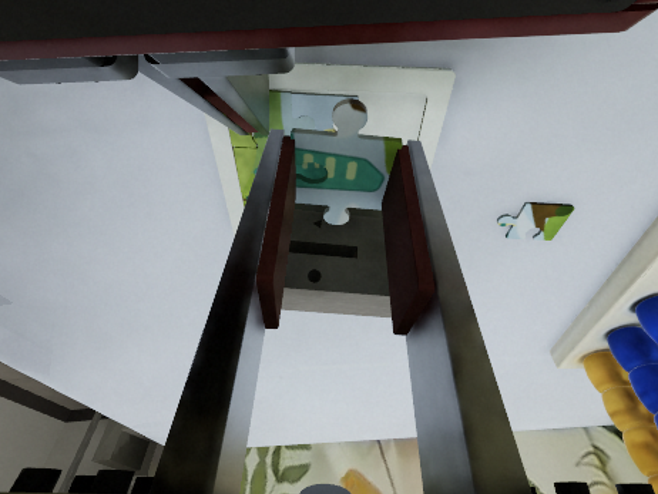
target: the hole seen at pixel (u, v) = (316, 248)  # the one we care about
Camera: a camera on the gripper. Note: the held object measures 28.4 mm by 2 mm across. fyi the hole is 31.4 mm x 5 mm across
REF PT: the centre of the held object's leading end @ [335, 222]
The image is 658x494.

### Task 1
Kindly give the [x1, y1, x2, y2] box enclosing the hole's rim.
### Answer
[274, 238, 357, 258]
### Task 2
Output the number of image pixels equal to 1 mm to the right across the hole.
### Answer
2.6
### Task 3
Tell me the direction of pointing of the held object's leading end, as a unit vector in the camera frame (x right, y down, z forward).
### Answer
[-0.09, 0.63, 0.77]
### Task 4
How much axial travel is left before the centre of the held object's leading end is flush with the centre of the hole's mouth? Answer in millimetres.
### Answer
18.3 mm
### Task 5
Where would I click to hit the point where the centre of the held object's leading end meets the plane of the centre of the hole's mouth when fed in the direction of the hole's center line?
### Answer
[329, 245]
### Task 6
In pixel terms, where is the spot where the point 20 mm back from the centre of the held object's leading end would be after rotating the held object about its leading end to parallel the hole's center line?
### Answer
[343, 189]
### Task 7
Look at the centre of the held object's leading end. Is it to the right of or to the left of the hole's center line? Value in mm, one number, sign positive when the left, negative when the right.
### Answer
-4.6
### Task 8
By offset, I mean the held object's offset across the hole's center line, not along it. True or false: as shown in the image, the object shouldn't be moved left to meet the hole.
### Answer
False
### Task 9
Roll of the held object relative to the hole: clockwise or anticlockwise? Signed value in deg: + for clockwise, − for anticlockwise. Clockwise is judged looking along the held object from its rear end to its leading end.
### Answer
1
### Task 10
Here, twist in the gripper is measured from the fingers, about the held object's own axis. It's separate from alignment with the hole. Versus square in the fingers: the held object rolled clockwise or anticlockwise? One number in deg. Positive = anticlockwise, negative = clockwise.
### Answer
-1
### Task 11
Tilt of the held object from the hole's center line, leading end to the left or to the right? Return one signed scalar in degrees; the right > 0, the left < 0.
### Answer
4
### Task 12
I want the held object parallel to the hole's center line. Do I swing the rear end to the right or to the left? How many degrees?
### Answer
right, 4 degrees
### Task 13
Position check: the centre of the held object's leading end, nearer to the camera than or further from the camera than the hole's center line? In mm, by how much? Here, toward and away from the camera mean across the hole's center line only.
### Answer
further, 2.5 mm
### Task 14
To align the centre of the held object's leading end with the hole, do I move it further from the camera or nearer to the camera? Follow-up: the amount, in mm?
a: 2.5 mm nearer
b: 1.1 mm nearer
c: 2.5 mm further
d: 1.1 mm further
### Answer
a
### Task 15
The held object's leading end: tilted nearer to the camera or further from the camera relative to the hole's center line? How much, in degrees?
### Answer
nearer, 5 degrees
